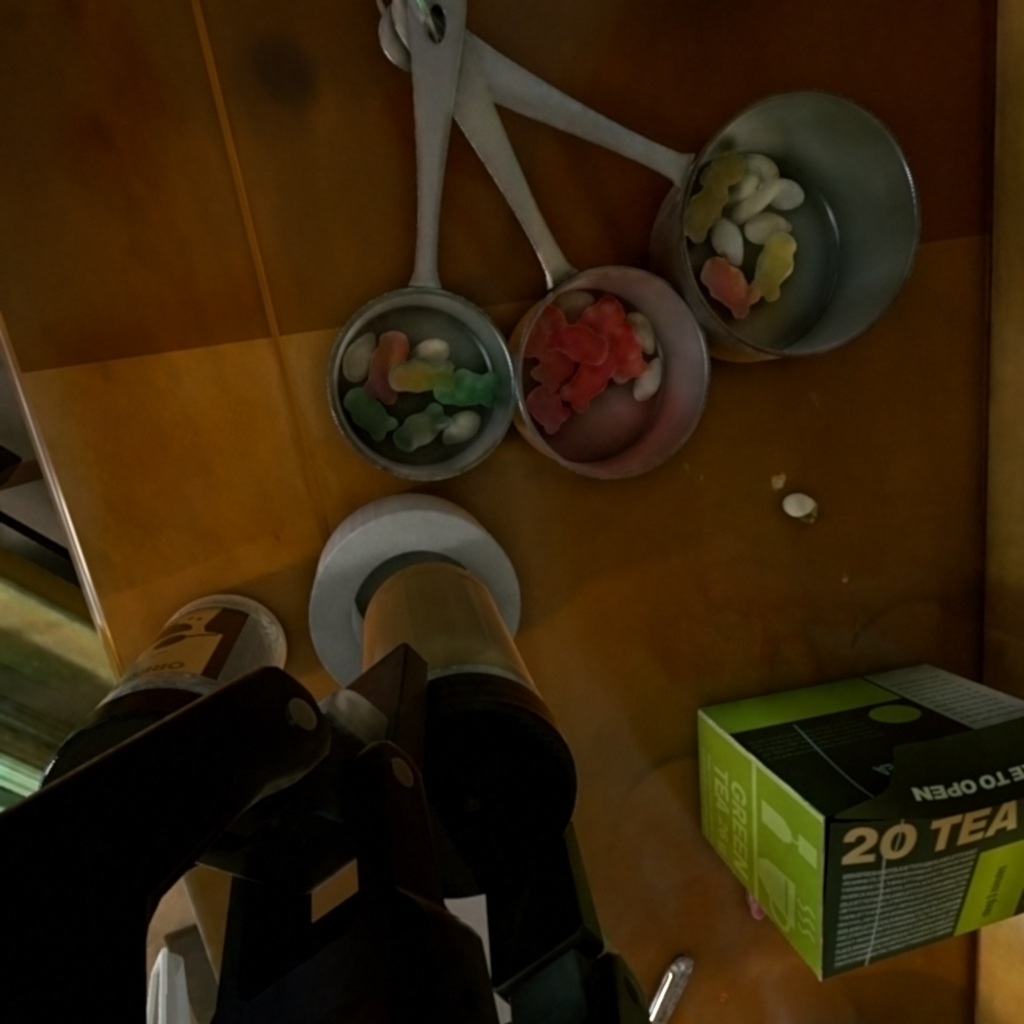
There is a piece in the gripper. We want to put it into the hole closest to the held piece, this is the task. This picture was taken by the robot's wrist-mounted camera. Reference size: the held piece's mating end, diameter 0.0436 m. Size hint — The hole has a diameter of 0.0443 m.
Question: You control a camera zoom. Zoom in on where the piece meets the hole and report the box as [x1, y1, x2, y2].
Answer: [180, 430, 570, 820]
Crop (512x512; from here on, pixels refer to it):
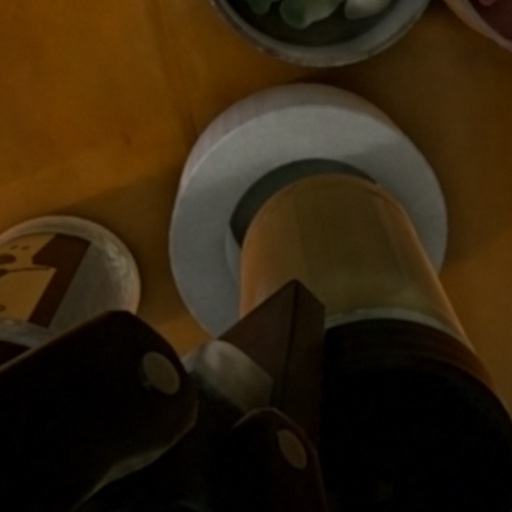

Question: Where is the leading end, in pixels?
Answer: (329, 252)

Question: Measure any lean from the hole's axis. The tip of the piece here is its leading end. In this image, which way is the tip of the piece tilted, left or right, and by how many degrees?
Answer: Right, 2 degrees

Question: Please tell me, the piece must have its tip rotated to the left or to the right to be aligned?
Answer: To the left.

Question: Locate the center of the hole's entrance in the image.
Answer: (314, 240)

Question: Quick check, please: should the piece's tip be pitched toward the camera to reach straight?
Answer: No

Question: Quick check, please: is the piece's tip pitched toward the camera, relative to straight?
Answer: Yes

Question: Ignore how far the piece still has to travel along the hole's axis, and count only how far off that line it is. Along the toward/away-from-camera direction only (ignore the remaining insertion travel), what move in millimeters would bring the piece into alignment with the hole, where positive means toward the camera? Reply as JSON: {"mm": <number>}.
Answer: {"mm": 3}

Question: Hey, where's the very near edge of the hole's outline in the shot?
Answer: (291, 161)

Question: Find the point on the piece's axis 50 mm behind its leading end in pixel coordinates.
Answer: (352, 355)

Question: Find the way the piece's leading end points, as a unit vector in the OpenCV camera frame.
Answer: [-0.21, -0.23, 0.95]

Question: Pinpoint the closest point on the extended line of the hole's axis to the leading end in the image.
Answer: (315, 247)

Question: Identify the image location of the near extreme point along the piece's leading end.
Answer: (307, 175)
